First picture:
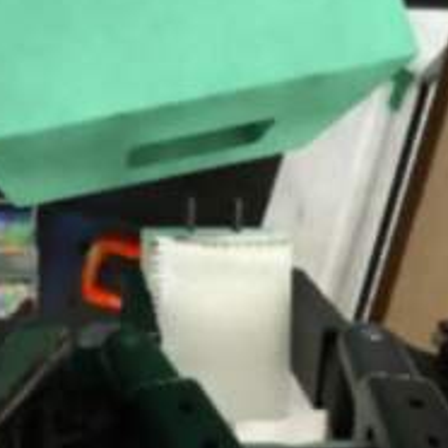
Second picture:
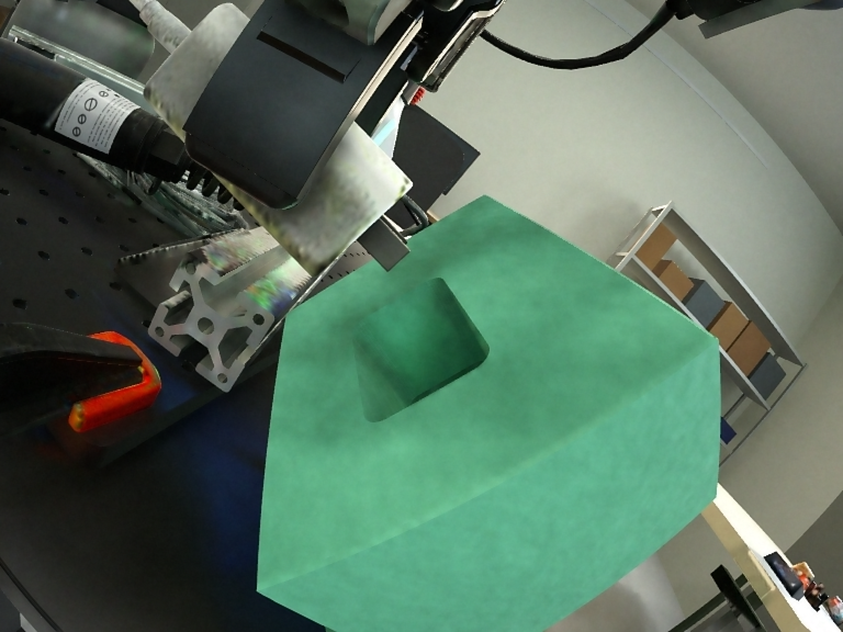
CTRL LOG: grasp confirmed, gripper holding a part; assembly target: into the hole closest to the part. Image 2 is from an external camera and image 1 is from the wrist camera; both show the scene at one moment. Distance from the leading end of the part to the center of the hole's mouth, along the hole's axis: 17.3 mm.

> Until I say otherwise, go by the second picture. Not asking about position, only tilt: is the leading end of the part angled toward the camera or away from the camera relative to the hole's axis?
Toward
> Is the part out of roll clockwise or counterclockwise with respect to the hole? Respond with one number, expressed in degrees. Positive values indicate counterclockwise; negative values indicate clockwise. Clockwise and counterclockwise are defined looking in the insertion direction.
-1.2
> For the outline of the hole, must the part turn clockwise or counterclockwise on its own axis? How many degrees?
Counterclockwise, 1.2°
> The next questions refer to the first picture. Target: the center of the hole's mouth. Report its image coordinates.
(198, 145)
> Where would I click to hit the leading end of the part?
(213, 198)
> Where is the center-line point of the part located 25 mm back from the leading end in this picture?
(212, 290)
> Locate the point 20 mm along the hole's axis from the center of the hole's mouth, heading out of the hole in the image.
(214, 212)
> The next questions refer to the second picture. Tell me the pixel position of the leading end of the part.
(398, 256)
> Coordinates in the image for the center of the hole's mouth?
(408, 338)
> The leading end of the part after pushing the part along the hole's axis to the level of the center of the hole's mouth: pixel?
(437, 319)
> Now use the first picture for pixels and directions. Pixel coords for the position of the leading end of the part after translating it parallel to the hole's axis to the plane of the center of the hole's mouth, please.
(198, 139)
